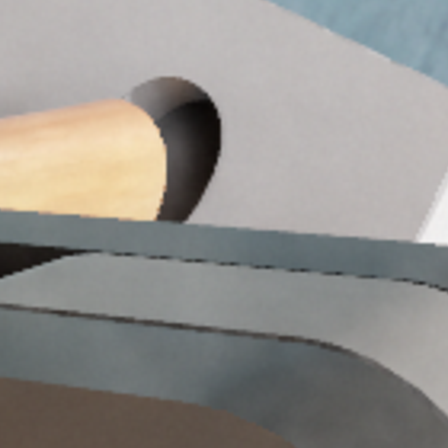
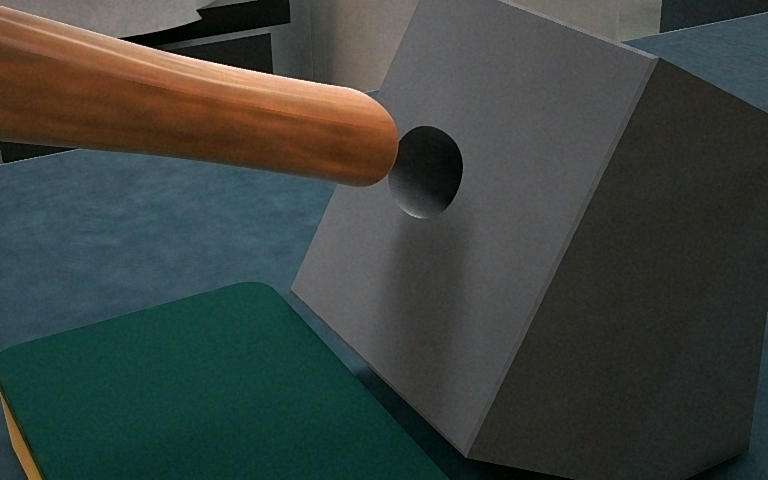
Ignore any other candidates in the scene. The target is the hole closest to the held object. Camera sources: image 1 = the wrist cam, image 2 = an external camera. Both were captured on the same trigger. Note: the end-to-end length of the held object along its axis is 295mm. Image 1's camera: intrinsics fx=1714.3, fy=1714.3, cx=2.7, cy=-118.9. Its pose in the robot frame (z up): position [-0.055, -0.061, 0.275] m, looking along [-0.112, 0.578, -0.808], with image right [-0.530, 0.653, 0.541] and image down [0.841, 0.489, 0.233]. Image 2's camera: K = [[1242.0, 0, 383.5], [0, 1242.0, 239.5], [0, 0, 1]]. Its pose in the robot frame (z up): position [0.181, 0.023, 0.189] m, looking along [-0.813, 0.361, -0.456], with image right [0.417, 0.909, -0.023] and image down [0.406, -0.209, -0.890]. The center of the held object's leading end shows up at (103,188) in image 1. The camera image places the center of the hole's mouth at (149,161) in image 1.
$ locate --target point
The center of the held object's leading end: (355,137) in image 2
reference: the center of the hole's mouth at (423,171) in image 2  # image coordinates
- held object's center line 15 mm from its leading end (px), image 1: (55,199)
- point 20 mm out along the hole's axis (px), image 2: (357,146)
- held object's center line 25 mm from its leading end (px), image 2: (274,123)
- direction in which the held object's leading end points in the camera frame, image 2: [0.64, 0.05, 0.76]
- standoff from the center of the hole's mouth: 25.7 mm
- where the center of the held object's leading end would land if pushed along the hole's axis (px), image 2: (442,170)
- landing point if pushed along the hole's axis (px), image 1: (145,203)

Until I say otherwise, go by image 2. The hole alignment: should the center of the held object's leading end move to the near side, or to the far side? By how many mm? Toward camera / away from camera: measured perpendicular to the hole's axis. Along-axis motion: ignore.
6.7 mm to the far side

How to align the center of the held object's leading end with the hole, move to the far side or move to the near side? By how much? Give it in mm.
6.7 mm to the far side

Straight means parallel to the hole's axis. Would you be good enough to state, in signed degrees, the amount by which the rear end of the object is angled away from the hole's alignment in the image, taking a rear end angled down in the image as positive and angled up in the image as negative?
+7°

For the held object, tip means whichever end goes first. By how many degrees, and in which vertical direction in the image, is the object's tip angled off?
7° up

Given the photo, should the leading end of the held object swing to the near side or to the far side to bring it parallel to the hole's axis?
near side

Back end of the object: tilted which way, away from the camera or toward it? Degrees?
Toward the camera, 15°

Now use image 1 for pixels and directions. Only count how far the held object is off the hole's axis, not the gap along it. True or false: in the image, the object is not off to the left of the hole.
False

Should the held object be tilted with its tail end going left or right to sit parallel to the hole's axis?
right

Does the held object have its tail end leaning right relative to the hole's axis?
no
